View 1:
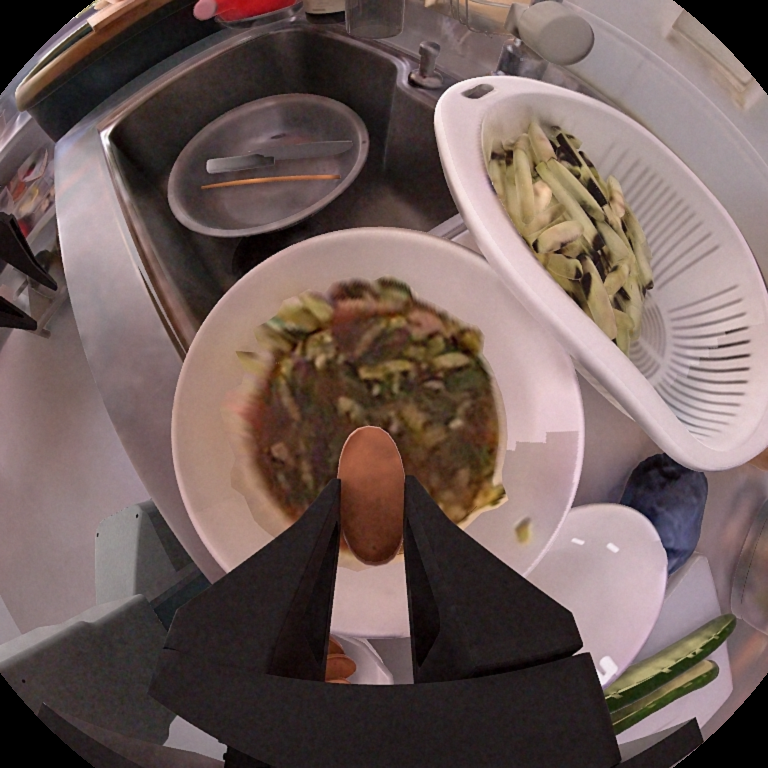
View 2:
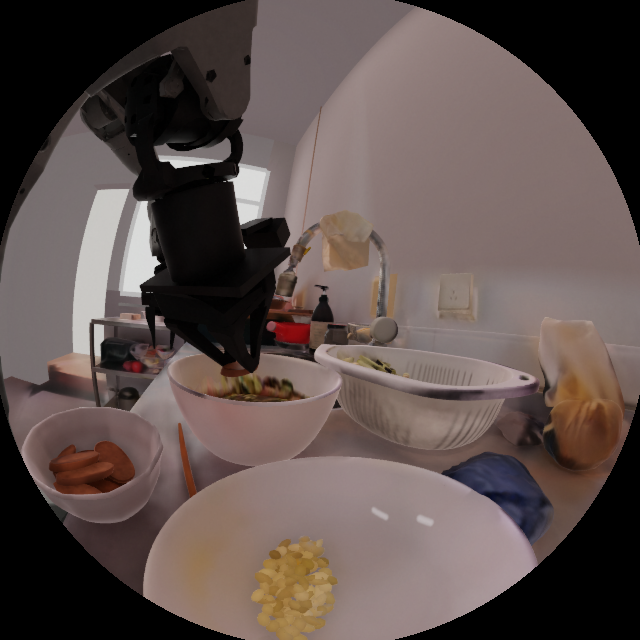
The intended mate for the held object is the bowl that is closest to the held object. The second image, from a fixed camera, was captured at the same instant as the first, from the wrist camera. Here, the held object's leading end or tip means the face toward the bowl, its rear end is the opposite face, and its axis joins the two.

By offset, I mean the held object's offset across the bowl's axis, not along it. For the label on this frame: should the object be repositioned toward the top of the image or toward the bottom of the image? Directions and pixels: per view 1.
Top
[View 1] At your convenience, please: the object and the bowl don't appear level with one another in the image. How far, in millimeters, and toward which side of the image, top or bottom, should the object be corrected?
Toward the top, 25 mm
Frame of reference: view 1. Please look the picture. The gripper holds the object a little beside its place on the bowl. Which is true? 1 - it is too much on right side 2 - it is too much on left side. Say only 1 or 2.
2
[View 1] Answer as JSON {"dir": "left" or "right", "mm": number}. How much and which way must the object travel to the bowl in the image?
{"dir": "right", "mm": 2}
